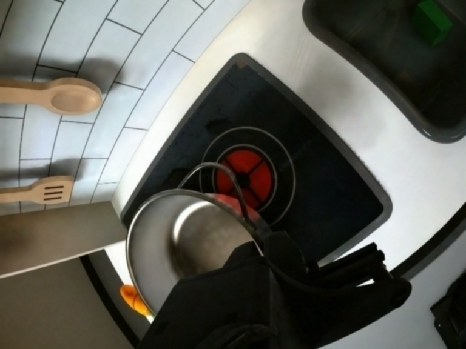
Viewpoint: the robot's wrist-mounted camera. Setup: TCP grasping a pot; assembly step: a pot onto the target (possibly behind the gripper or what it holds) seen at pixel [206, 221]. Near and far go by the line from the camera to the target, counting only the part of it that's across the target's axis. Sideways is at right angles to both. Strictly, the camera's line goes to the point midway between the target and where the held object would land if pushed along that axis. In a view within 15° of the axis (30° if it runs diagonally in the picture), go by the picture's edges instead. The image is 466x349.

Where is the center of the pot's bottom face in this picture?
(220, 255)
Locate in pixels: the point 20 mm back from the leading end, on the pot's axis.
(208, 263)
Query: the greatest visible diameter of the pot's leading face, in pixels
110
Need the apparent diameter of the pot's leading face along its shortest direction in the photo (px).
93
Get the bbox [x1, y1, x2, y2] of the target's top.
[121, 57, 386, 323]
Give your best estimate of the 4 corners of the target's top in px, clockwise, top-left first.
(239, 57), (386, 209), (190, 323), (121, 219)
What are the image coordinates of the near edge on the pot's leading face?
(267, 230)
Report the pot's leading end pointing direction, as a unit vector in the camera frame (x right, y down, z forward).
[0.38, 0.00, 0.92]
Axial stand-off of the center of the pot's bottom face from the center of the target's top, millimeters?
18.3 mm
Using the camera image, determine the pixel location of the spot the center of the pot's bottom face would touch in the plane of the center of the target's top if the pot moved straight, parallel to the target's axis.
(230, 247)
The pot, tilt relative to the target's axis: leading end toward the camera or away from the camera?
away
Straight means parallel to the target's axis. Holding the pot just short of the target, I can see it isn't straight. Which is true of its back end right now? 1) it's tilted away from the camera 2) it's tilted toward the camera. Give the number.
2
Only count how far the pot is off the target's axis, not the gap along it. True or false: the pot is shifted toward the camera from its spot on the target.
True
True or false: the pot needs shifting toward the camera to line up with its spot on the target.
False
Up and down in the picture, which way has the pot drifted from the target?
Down
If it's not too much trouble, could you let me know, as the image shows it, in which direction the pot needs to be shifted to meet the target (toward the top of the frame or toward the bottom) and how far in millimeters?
Toward the top of the frame, 32.7 mm
